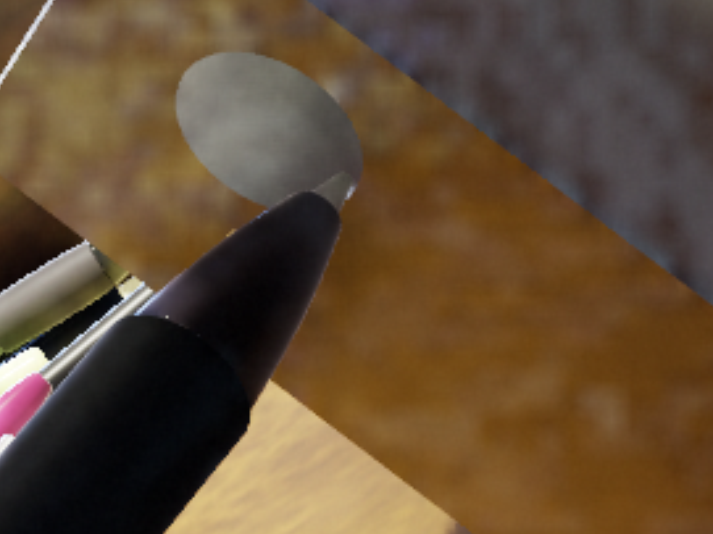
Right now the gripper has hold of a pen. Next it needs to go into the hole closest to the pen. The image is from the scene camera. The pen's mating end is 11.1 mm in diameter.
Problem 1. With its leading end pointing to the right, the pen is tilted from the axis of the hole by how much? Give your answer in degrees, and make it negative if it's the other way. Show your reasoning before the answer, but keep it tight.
Leading end at (346, 176)
30 mm back along its center line: (105, 465)
If it were straight, that would be at (138, 484)
The difference has a component of 37.8 px to the left
At about 16.17 px/mm, that's 37.8 / 16.17 = 2.3 mm
Its rear end leans asin(2.3 / 30) = 4° that way, so its leading end points to the right
So: 4
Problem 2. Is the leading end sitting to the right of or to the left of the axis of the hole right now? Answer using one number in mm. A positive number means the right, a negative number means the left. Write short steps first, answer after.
Leading end at (346, 176), hole at (267, 134)
Gap along the axis ≈ 0.6 mm
Pushed straight in, it lands at (350, 171)
Its miss has a component of 89.2 px to the right
Scale that way ≈ 14.47 px/mm
Offset = 89.2 / 14.47 = 6.2 mm
So: 6.2
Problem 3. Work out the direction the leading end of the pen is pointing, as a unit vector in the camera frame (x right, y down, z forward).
[0.60, -0.64, 0.48]
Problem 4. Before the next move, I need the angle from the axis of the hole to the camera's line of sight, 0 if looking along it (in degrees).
49
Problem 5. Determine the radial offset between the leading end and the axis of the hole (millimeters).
6.4
